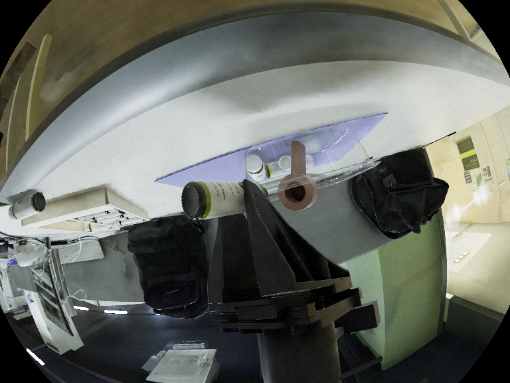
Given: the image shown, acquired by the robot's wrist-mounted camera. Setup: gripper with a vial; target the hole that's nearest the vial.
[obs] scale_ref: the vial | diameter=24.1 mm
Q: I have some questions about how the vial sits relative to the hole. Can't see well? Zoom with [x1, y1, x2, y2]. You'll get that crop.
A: [140, 100, 320, 280]
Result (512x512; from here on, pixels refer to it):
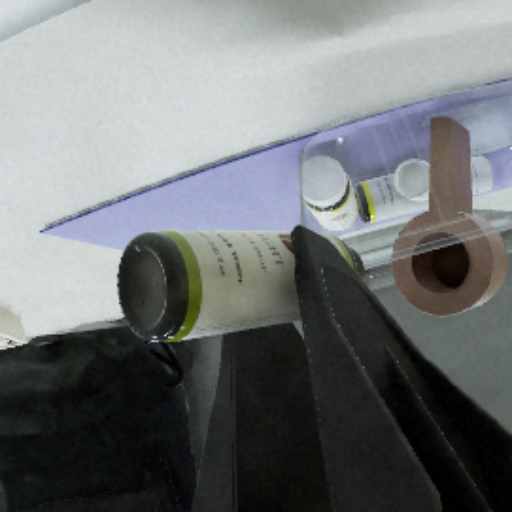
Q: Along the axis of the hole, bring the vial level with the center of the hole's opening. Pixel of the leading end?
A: (430, 264)
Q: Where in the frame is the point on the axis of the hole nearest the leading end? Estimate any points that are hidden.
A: (355, 269)
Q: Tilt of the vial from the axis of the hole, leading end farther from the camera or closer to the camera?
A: Closer
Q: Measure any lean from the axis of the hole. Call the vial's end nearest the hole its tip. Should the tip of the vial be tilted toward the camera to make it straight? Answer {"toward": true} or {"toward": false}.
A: {"toward": false}
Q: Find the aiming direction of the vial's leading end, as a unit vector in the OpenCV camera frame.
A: [0.61, -0.03, 0.79]
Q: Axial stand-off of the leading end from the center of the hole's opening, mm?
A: Unclear from this far: probably 76 to 100 mm. A closer look would settle it.
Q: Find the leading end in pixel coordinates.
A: (342, 272)
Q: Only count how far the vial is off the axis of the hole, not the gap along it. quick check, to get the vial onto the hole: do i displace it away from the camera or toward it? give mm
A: toward the camera, 4.5 mm
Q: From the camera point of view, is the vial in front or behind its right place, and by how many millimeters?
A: Behind, 4.5 mm
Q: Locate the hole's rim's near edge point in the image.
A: (469, 260)
